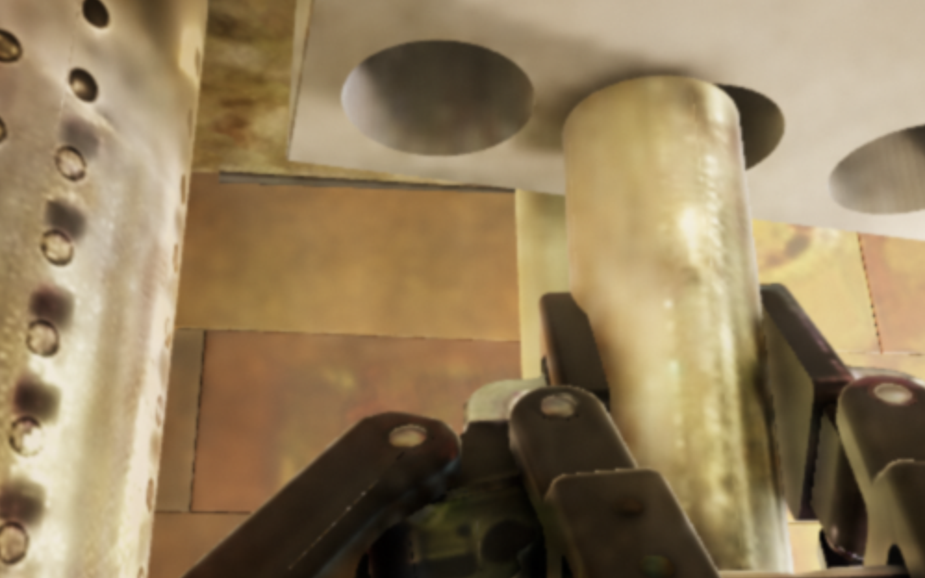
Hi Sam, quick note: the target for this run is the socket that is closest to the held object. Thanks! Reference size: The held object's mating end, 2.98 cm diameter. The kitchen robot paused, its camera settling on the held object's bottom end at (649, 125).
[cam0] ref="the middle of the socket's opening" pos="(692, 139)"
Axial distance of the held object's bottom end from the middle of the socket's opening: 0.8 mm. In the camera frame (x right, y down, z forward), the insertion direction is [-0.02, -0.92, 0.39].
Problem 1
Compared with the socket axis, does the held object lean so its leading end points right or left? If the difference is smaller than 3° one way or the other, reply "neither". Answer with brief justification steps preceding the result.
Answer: Leading end at (649, 125)
50 mm back along its center line: (673, 403)
If it were straight, that would be at (675, 401)
The difference has a component of 1.9 px left
At about 6.63 px/mm, that's 1.9 / 6.63 = 0.3 mm
Its tail end leans asin(0.3 / 50) = 0° that way
Answer: neither
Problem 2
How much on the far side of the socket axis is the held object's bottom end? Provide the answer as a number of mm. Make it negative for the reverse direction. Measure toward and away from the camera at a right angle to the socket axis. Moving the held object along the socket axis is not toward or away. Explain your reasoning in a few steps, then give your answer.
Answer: Leading end at (649, 125), socket at (692, 139)
Gap along the axis ≈ 0.8 mm
Pushed straight in, it lands at (648, 121)
Its miss has a component of 23.5 px toward the camera
Scale that way ≈ 3.25 px/mm
Offset = 23.5 / 3.25 = 7.2 mm
Answer: -7.2
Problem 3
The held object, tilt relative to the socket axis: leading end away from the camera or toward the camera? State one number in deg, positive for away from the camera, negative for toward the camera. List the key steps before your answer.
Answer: Leading end at (649, 125)
50 mm back along its center line: (673, 403)
If it were straight, that would be at (675, 401)
The difference has a component of 2.5 px away from the camera
At about 2.17 px/mm, that's 2.5 / 2.17 = 1.2 mm
Its tail end leans asin(1.2 / 50) = 1° that way, so its leading end points toward the camera
Answer: -1
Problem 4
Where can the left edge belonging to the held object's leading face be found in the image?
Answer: (562, 137)
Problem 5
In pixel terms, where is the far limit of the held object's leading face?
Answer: (655, 170)
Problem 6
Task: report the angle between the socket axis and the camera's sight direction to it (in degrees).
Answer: 57°
